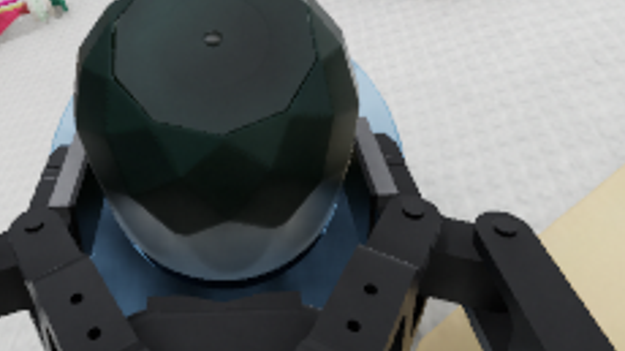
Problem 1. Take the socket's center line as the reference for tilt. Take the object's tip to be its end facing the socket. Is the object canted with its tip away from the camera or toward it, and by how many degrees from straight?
Tip toward the camera, 6°
